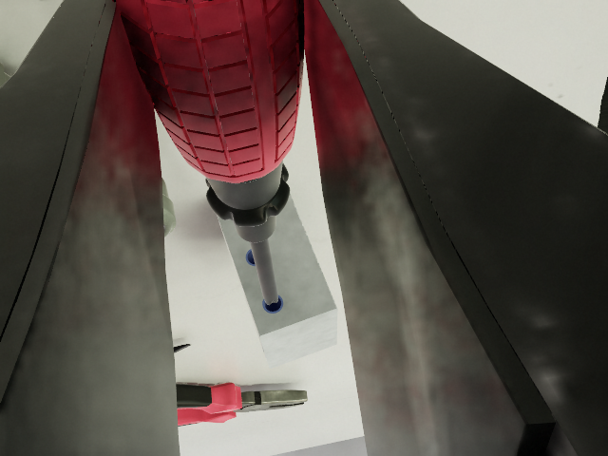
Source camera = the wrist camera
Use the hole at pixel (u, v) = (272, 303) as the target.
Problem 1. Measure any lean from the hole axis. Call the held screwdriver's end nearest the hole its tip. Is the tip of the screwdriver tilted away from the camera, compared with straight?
Yes
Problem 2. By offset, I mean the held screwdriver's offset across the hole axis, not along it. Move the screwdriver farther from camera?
Yes
